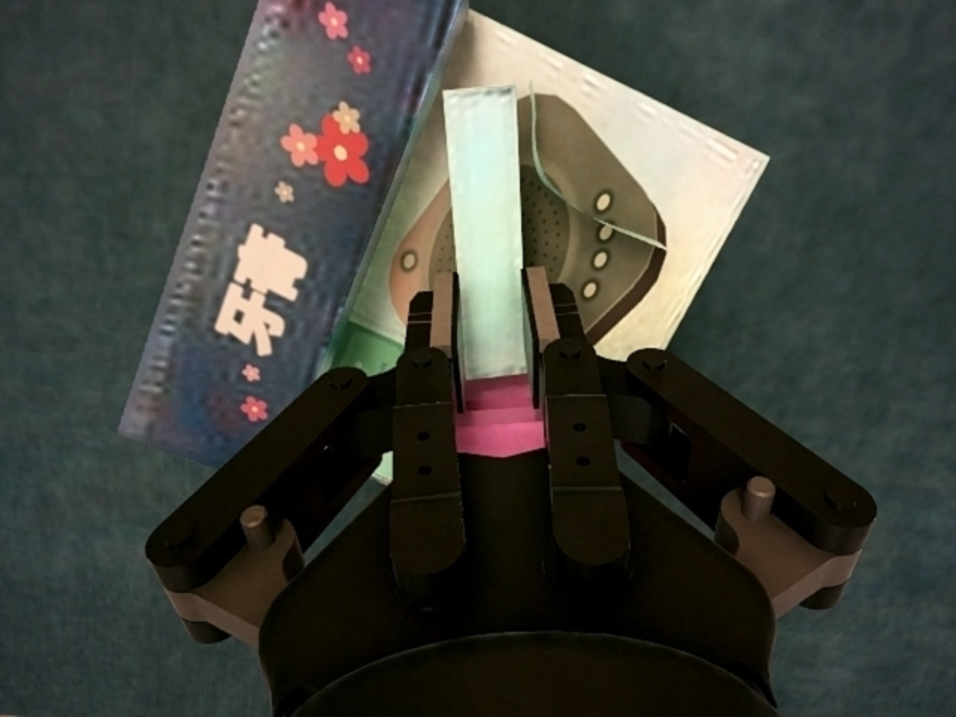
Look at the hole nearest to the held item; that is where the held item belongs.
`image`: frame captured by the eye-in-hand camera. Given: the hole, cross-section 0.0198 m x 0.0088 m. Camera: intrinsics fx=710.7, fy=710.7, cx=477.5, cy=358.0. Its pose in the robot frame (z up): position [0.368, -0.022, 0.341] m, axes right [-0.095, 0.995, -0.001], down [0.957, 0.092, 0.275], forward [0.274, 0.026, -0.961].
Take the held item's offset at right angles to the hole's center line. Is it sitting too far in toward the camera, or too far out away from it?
Too far out away from it
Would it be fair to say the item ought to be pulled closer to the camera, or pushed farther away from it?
pulled
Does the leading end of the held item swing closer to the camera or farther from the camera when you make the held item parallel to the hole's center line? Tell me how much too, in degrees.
Closer, 6°
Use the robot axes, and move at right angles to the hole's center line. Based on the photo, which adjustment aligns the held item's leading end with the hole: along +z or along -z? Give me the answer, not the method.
+z
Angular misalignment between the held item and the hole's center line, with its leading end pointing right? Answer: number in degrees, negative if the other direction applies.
0
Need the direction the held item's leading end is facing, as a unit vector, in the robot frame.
[0.98, 0.16, -0.10]
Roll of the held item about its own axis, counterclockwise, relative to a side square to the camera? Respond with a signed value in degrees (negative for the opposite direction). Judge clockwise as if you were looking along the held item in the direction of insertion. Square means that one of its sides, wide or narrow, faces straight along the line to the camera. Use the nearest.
2
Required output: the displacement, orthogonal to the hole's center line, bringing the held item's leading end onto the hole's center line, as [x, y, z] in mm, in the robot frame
[-0.1, 0.7, 7.2]
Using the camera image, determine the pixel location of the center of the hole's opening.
[500, 403]
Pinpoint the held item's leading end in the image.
[495, 373]
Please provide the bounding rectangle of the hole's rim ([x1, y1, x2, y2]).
[466, 396, 535, 411]
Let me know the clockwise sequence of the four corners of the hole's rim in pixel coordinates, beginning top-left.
[466, 401], [532, 396], [535, 406], [466, 411]
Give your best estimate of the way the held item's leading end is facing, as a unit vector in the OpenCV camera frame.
[0.07, 0.93, 0.37]
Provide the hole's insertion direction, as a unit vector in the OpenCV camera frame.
[0.06, 0.96, 0.27]
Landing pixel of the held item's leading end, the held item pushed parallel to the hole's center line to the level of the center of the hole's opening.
[497, 395]
